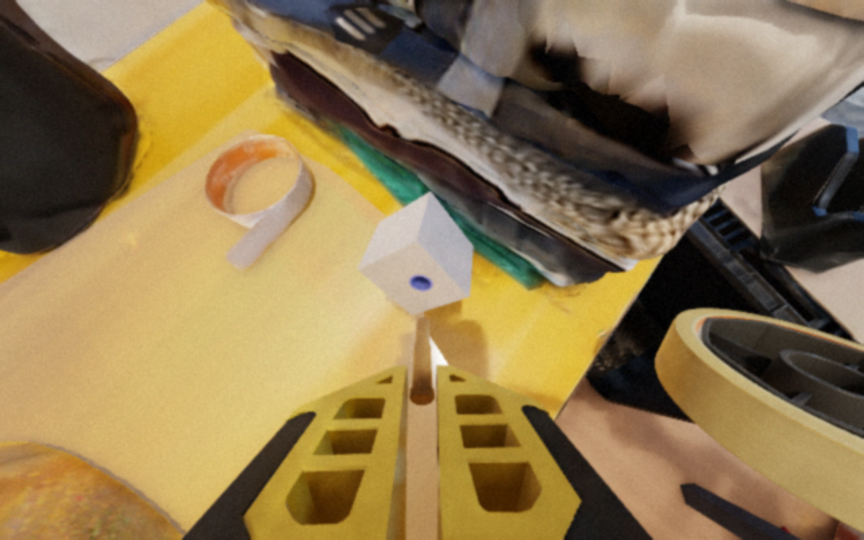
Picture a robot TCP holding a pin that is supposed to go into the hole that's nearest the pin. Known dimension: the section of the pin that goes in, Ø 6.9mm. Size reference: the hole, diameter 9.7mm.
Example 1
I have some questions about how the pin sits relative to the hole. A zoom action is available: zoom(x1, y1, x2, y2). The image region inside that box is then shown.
zoom(340, 260, 480, 400)
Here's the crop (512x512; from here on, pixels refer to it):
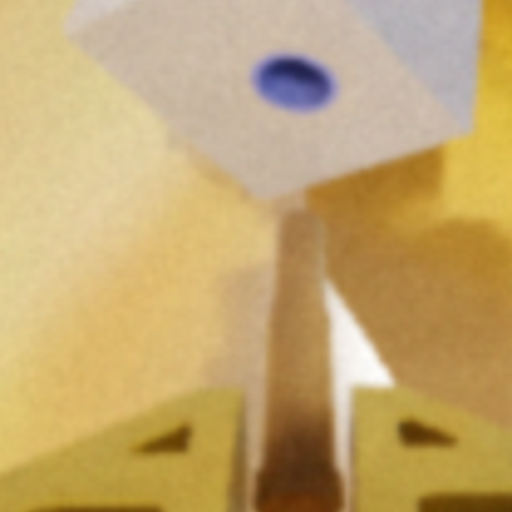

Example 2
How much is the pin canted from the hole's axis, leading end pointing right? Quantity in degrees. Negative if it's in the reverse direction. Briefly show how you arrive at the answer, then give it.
Leading end at (299,222)
30 mm back along its center line: (298,460)
If it were straight, that would be at (246,482)
The difference has a component of 44.2 px right
At about 10.34 px/mm, that's 44.2 / 10.34 = 4.3 mm
Its rear end leans asin(4.3 / 30) = 8° that way, so its leading end points left
Final answer: -8

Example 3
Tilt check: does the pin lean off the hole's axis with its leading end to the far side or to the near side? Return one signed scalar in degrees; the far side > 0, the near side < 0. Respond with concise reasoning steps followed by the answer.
If it were straight, the pin would be seen about 58° from end-on
It's seen about 47° from end-on
Its rear end leans 58 - 47 = 11° to the near side, so its leading end points to the far side
Final answer: 11

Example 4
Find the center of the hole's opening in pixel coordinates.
(294,83)

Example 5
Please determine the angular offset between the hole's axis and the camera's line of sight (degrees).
51

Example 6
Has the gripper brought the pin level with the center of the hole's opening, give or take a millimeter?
no

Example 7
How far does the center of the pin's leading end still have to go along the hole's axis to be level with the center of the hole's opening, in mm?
20.8 mm

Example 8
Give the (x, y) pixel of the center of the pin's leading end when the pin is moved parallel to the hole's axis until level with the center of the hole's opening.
(326,88)

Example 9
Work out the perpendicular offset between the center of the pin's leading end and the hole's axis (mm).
4.3

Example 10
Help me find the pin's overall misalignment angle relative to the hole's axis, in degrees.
14
